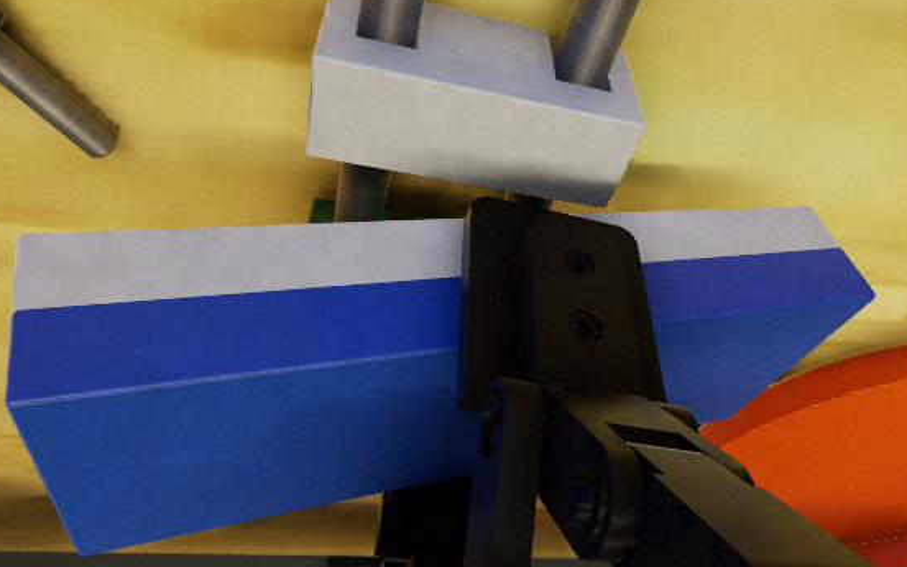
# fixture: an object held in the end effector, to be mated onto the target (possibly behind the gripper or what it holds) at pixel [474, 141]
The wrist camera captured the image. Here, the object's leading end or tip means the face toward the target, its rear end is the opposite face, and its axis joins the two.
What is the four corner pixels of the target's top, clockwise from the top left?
(308, 57), (648, 121), (606, 209), (305, 160)

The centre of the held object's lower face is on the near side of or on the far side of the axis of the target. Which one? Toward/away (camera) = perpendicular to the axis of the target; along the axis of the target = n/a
far side

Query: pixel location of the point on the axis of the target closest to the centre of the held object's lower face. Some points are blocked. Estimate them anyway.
(476, 247)

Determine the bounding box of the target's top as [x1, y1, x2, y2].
[305, 57, 648, 209]

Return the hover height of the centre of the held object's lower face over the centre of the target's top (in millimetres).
35.3

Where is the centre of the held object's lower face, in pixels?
(475, 303)

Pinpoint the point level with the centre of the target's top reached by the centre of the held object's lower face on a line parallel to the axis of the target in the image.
(473, 198)

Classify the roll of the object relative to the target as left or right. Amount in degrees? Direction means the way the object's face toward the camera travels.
4° right

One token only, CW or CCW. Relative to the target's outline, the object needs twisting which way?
CCW

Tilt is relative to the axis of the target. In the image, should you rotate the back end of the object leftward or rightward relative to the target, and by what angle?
Leftward, 16°

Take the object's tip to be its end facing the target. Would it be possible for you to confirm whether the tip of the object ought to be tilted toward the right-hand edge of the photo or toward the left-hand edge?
It ought to be tilted toward the right-hand edge.

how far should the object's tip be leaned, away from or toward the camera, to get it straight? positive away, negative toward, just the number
+8°

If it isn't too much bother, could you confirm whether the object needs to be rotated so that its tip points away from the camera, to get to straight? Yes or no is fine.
Yes

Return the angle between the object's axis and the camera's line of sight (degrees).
60

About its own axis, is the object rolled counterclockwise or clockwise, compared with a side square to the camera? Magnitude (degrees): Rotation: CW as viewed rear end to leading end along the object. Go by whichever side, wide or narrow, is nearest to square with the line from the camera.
27° clockwise

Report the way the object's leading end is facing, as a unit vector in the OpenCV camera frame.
[-0.32, -0.79, 0.52]

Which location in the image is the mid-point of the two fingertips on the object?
(494, 310)
